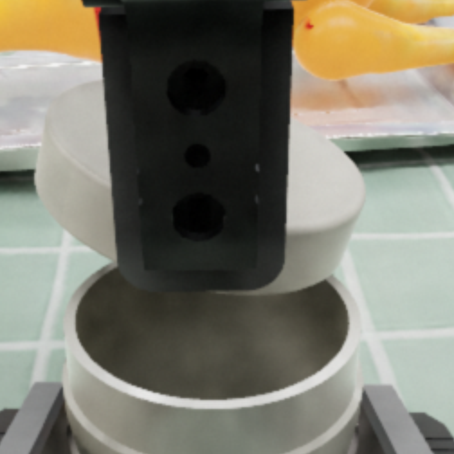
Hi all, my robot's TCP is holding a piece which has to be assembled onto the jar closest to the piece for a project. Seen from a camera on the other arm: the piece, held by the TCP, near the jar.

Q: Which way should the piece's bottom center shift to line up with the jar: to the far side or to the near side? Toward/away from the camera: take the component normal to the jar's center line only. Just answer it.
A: Near side
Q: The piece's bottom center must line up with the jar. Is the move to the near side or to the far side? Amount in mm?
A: Near side, 18.1 mm
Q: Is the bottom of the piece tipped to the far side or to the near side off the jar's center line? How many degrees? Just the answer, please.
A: Far side, 0.6°
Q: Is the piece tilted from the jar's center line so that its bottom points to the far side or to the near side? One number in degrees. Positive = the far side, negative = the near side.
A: 0.6
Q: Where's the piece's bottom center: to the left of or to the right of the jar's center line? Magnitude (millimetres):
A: Left, 2.8 mm
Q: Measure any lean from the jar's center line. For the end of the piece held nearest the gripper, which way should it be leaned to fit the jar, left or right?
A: left
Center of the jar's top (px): (210, 311)
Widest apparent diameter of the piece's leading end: 319 px
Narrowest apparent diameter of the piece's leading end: 144 px
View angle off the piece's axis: 63.4°
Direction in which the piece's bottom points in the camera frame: [-0.22, 0.84, 0.50]
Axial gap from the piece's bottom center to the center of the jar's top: 9.8 mm
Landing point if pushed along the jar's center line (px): (192, 253)
